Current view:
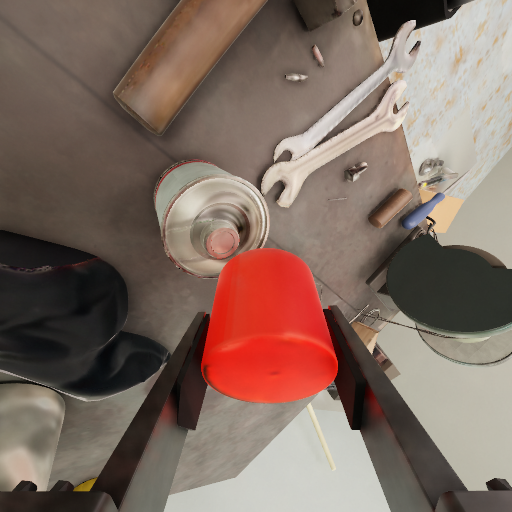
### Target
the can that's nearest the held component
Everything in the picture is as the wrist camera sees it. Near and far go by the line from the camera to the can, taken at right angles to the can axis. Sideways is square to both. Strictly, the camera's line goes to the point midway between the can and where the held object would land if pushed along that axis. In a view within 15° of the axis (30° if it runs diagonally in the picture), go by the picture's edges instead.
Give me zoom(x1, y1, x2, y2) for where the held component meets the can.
zoom(190, 170, 420, 400)
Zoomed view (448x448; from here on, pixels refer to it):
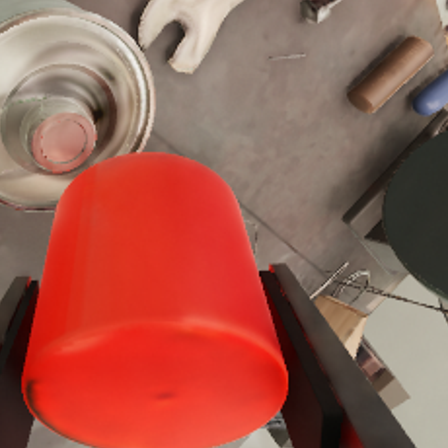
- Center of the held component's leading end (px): [147, 229]
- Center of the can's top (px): [64, 142]
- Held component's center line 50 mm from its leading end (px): [153, 396]
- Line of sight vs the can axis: 31.0 degrees
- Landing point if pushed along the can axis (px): [116, 190]
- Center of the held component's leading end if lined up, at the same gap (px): [91, 180]
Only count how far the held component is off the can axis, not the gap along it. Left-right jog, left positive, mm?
4.1 mm
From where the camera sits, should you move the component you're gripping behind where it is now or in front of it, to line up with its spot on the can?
In front
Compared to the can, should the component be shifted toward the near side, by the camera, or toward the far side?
Toward the near side, 27.7 mm.
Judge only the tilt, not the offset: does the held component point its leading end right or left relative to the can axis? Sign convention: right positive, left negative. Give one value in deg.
24.5
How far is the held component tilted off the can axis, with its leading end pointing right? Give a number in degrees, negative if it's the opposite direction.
24.5
